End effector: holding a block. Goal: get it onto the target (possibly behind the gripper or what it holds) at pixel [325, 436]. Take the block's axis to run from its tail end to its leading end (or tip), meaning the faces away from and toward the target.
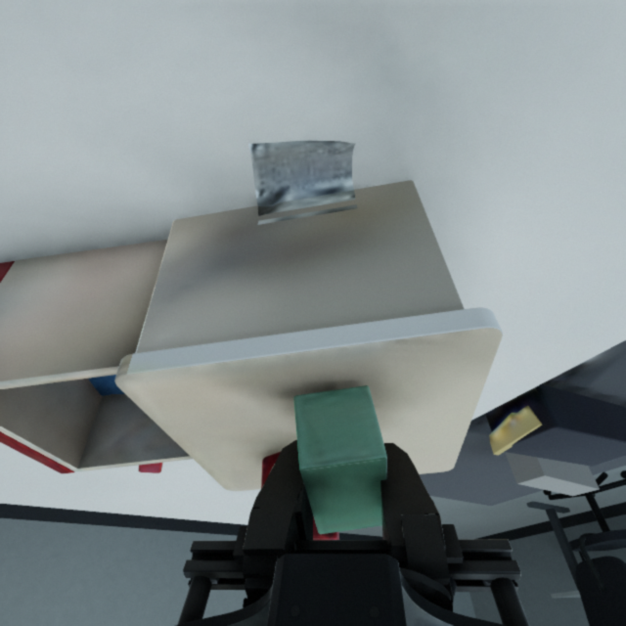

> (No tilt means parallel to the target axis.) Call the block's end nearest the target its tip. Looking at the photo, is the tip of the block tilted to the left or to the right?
To the left.
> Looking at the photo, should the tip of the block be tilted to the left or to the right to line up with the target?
To the right.
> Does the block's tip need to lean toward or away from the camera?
It needs to lean toward the camera.
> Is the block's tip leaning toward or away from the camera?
It's leaning away from the camera.
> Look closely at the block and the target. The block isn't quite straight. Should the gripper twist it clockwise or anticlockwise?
anticlockwise
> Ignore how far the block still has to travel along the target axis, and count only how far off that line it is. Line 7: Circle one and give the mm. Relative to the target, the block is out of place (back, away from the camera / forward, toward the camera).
Forward, toward the camera, 28 mm
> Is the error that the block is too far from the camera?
No
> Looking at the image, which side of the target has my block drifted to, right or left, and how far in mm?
Right, 6 mm
